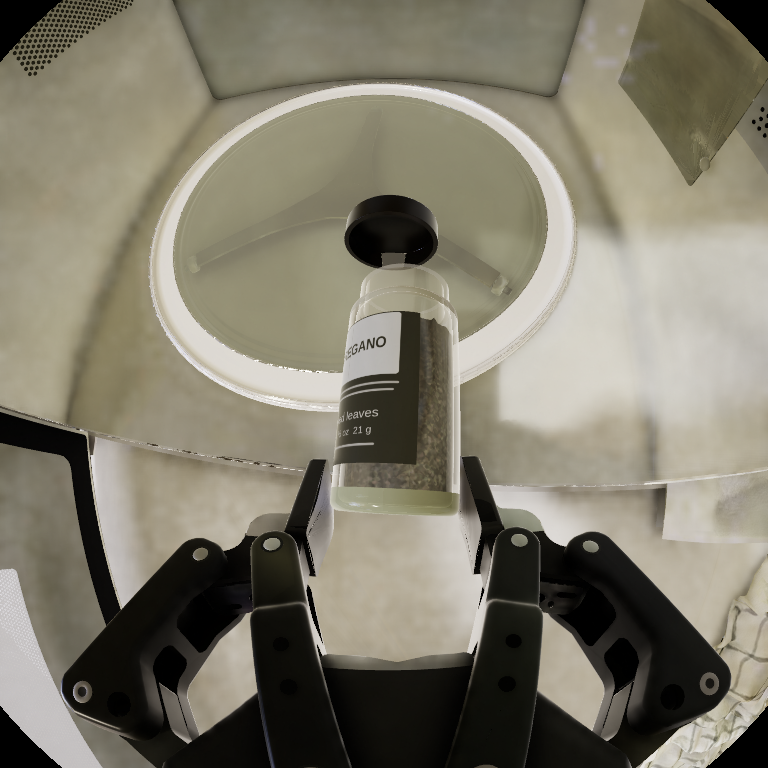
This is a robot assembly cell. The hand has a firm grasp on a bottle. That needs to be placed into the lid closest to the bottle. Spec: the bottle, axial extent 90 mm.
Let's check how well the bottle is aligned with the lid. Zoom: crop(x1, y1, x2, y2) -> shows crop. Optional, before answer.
crop(140, 110, 600, 570)
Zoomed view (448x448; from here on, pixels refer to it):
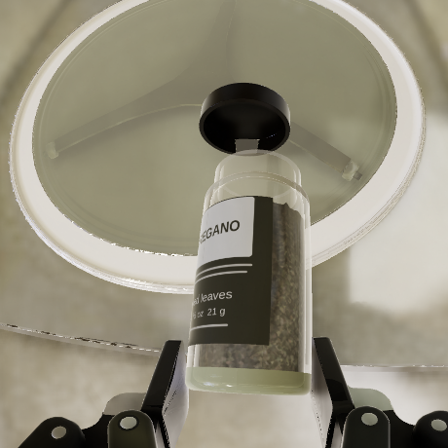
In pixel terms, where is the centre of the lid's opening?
(244, 130)
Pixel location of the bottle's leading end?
(257, 177)
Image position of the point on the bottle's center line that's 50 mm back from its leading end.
(253, 286)
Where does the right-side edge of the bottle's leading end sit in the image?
(300, 180)
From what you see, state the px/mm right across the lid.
2.1
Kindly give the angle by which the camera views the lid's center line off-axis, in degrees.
50°
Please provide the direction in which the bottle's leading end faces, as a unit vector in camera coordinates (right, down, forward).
[0.06, -0.93, 0.36]
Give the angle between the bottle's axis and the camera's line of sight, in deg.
53°
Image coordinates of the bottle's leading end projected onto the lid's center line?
(240, 179)
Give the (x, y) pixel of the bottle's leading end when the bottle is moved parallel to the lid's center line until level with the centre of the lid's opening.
(260, 128)
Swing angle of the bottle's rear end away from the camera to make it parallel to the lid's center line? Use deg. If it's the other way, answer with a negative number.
5
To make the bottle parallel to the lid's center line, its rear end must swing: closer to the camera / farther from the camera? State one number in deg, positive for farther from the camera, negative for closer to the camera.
5
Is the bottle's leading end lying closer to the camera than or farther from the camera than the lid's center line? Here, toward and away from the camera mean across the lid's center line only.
closer
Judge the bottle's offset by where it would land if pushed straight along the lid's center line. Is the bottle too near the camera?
Yes
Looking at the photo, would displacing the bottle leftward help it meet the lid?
Yes
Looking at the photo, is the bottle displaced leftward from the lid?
No
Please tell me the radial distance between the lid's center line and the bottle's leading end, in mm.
7.9 mm
